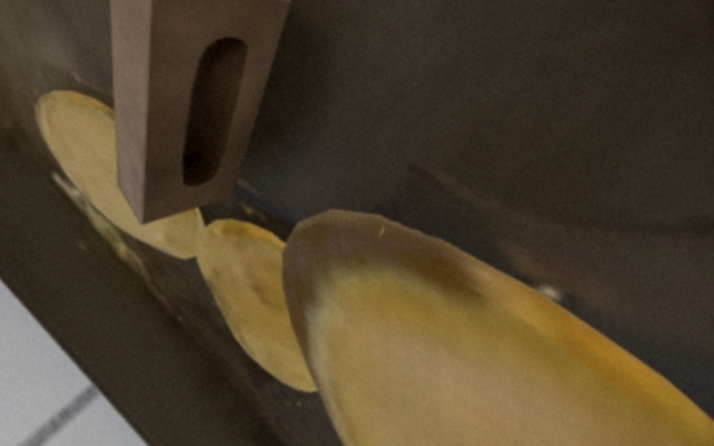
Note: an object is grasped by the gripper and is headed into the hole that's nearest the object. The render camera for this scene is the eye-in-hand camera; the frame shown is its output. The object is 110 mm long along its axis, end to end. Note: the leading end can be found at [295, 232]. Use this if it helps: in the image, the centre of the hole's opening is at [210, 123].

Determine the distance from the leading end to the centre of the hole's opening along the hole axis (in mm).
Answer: 33.5 mm
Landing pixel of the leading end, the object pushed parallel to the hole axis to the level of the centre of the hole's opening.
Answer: [218, 136]
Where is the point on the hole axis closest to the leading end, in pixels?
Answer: [291, 224]
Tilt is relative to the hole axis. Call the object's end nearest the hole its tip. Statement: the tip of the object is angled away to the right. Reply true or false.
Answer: true
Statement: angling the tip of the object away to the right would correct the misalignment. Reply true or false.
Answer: false
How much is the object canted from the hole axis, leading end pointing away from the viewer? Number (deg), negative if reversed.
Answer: 1
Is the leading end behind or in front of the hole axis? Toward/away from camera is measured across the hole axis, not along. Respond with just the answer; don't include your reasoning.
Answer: behind
